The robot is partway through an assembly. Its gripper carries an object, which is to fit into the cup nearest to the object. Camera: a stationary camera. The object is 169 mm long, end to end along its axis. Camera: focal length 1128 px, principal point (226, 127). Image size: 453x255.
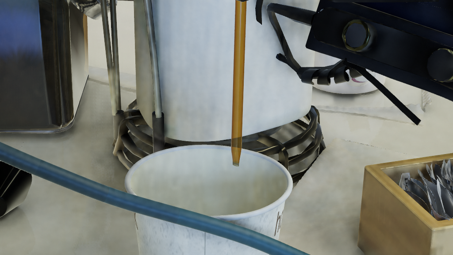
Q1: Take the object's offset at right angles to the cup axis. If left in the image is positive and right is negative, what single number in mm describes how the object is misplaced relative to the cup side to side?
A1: -14.1 mm

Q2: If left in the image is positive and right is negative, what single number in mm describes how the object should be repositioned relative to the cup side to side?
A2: +14.1 mm

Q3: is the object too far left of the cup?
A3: no

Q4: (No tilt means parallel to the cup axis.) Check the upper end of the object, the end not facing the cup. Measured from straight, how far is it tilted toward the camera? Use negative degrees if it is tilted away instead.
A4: 1.9°

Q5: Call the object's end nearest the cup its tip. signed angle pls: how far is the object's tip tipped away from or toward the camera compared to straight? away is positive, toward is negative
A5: +1.9°

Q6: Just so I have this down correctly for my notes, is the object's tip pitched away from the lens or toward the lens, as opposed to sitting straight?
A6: Away
